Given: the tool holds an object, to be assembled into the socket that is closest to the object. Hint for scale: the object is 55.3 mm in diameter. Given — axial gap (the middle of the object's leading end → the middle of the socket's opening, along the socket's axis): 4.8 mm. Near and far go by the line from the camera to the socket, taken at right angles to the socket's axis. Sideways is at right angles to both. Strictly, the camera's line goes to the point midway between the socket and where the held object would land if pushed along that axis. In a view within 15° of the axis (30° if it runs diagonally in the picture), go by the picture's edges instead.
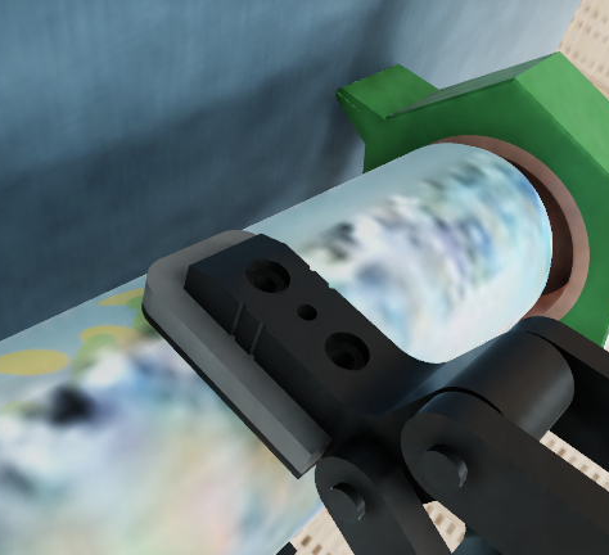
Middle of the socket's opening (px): (479, 242)
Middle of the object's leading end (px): (470, 231)
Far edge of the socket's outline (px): (427, 290)
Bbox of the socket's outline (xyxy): [398, 150, 573, 325]
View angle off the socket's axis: 35°
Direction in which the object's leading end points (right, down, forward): [0.59, -0.38, 0.71]
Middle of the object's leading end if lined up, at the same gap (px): (473, 248)
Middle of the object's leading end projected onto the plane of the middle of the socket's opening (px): (477, 225)
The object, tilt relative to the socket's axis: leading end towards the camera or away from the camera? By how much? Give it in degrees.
Towards, 1°
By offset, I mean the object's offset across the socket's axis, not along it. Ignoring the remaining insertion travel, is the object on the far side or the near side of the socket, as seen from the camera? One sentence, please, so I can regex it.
It is on the near side.
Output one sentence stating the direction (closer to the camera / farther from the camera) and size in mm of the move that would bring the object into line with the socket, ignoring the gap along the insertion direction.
Move it 3 mm farther from the camera.
